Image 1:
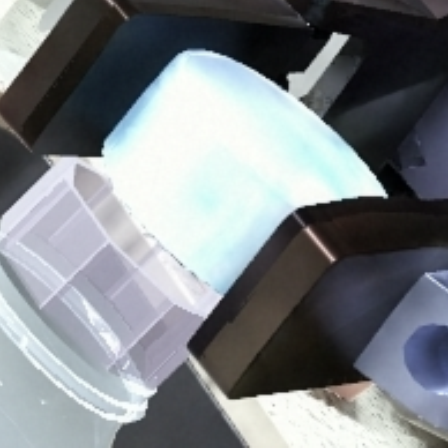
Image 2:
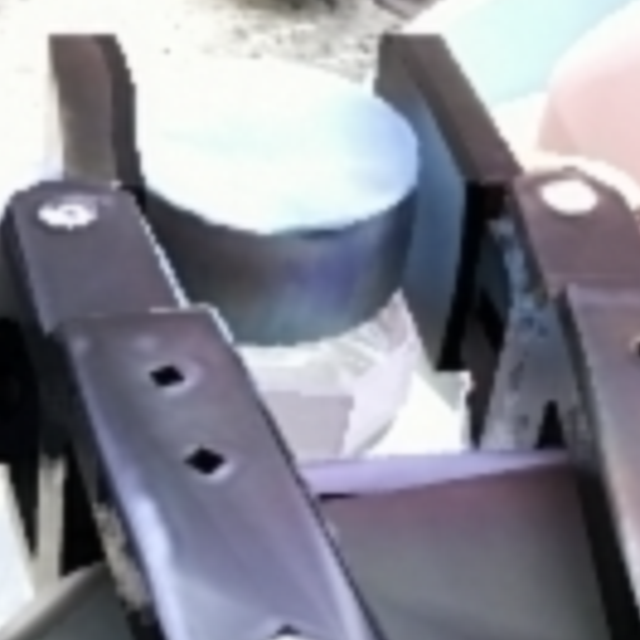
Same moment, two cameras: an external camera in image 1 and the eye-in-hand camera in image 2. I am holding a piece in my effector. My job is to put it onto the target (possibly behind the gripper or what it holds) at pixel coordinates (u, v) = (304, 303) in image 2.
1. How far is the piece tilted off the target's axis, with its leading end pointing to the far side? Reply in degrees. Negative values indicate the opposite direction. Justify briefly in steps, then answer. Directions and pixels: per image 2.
Leading end at (252, 249)
10 mm back along its center line: (263, 171)
If it were straight, that would be at (261, 180)
The difference has a component of 10.2 px to the far side
At about 6.67 px/mm, that's 10.2 / 6.67 = 1.5 mm
Its back end leans asin(1.5 / 10) = 9° that way, so its leading end points to the near side
Answer: -9
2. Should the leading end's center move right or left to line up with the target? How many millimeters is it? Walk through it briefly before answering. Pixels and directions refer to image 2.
Leading end at (252, 249), target at (304, 303)
Gap along the axis ≈ 7.4 mm
Pushed straight on, it lands at (246, 297)
Its miss has a component of 58.3 px left
Scale that way ≈ 9.13 px/mm
Offset = 58.3 / 9.13 = 6.4 mm
Answer: 6.4 mm right
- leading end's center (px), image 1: (213, 231)
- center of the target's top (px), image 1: (142, 238)
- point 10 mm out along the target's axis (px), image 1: (203, 179)
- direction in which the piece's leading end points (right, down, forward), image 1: [-0.61, 0.76, 0.24]
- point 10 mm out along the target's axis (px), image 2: (315, 239)
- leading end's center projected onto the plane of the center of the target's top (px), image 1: (168, 275)
